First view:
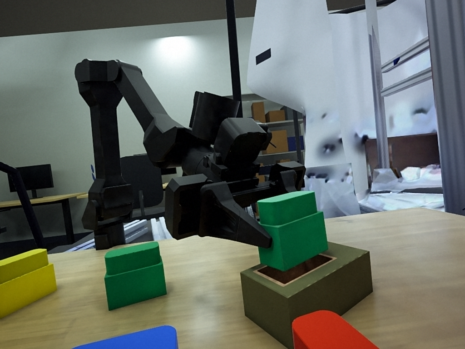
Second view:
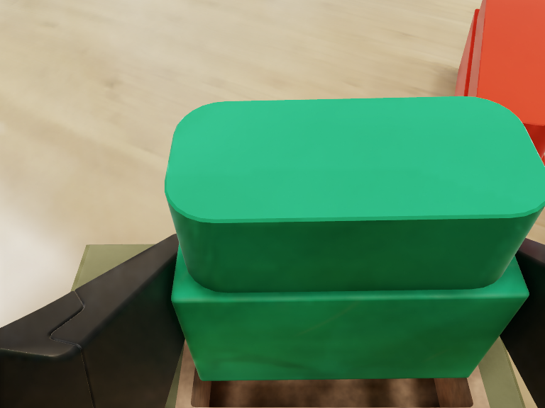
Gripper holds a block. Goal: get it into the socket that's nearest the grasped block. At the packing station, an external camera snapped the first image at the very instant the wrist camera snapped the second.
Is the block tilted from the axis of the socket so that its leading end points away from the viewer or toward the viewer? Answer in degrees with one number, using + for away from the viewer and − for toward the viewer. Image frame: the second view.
3
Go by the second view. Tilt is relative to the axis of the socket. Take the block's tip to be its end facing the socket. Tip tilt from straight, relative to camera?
3° away from the camera.
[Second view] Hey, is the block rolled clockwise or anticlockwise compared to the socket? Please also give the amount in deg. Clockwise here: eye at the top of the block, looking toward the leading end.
anticlockwise, 1 degree
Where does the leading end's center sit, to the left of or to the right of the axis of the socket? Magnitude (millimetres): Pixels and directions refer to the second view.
right, 0.3 mm
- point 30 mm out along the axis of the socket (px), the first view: [292, 234]
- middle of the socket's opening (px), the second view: [326, 338]
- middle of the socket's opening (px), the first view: [295, 264]
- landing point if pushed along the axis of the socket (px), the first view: [296, 265]
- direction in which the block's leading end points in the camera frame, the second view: [0.02, 0.65, 0.76]
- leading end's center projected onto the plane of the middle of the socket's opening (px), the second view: [327, 335]
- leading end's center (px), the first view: [295, 255]
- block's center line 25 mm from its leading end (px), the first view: [291, 230]
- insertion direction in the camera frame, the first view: [0.11, 0.99, 0.05]
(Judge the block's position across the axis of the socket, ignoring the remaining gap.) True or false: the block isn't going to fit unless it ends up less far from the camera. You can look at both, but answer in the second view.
True
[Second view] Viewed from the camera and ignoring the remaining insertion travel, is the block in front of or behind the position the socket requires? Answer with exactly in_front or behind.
behind
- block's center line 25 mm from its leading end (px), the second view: [336, 263]
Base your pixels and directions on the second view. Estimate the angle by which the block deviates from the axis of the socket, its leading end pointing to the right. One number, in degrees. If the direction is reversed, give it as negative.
-1
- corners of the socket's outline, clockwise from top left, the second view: [205, 281], [441, 279], [474, 407], [190, 407]
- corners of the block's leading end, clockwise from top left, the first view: [259, 263], [303, 243], [328, 249], [284, 271]
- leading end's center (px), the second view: [329, 318]
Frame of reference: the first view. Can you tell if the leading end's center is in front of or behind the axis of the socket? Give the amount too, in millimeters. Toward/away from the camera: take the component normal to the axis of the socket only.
in front, 0.8 mm
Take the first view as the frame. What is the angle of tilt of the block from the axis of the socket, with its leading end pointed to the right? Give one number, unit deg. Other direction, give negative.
2
